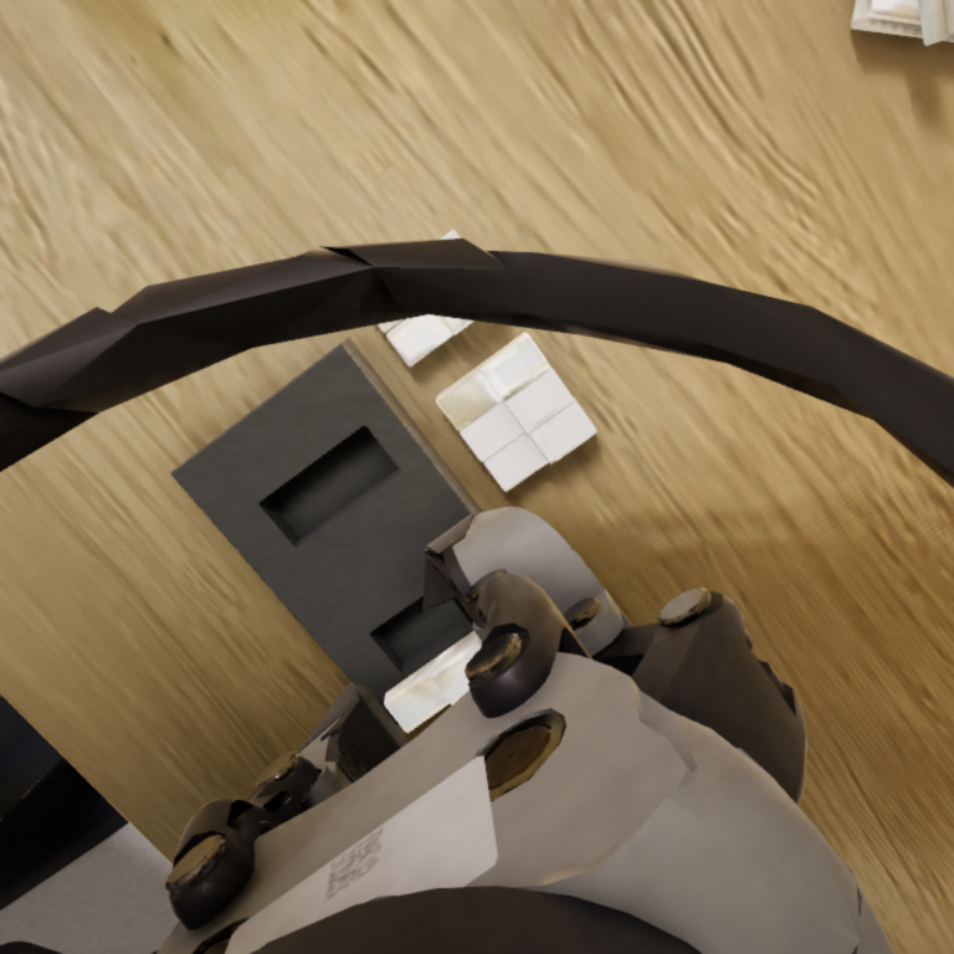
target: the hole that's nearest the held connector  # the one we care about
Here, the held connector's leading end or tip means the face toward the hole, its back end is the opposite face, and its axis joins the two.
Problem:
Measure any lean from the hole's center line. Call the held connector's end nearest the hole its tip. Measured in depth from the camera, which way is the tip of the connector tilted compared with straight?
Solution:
Away from the camera
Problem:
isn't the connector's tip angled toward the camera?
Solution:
no
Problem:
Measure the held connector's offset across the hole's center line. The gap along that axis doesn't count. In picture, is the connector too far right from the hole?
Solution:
Yes
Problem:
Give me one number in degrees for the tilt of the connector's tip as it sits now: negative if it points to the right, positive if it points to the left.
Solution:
+2.3°
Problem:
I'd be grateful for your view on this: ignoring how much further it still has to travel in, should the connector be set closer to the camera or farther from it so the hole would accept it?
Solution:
closer
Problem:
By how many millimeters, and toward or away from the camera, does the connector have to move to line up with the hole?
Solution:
11 mm toward the camera.
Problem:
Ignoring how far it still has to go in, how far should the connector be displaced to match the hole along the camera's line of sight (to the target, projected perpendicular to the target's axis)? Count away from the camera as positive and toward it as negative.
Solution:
-11 mm
